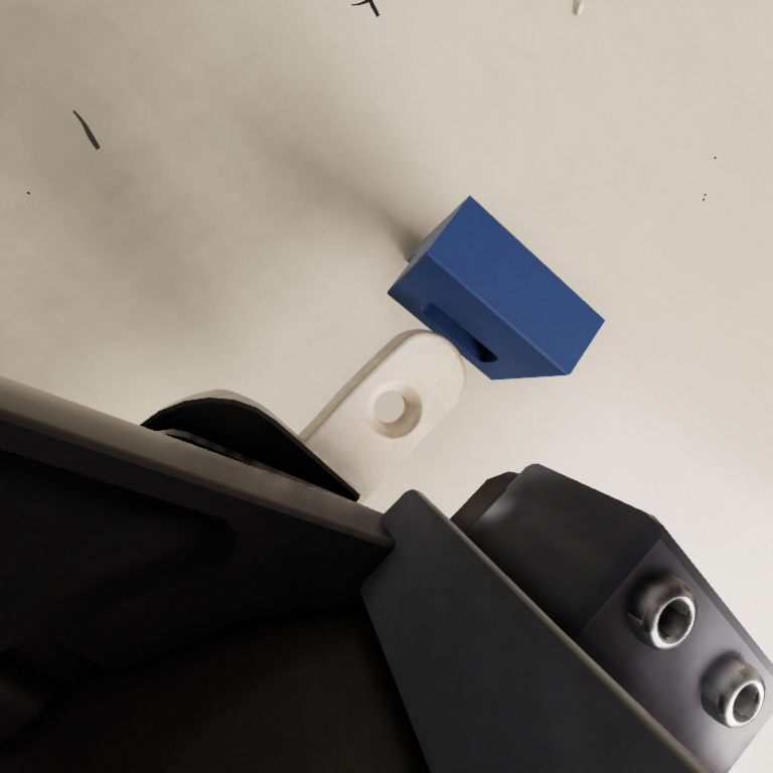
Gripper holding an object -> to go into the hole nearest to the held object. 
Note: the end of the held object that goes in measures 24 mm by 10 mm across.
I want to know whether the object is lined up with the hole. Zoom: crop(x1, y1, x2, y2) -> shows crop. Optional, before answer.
crop(270, 250, 600, 580)
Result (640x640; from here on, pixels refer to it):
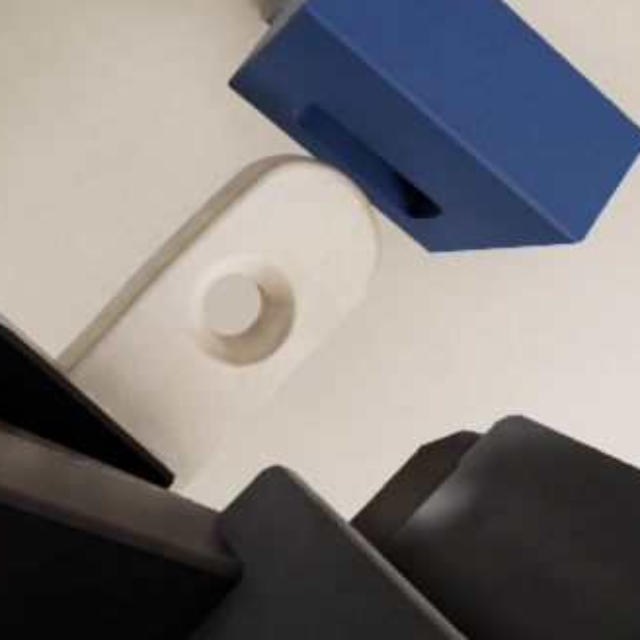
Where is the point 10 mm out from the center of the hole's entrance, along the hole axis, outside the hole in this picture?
(326, 219)
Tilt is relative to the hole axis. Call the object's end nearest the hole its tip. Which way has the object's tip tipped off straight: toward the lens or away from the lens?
Toward the lens, by 2°.
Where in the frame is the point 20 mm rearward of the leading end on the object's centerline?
(249, 287)
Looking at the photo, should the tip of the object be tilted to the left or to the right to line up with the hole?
To the left.
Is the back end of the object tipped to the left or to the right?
left
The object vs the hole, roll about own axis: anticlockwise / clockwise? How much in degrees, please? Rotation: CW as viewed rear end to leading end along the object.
clockwise, 8 degrees
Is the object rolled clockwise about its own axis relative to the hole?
yes
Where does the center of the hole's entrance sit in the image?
(366, 163)
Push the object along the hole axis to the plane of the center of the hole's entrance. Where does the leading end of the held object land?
(368, 159)
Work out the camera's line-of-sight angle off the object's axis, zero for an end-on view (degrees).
73 degrees
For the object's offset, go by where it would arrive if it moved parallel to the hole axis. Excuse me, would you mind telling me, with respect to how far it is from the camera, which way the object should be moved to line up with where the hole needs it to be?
Farther from the camera
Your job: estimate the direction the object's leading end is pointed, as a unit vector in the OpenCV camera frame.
[0.70, -0.70, 0.11]
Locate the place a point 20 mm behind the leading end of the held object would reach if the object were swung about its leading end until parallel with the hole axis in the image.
(266, 301)
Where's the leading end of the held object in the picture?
(350, 185)
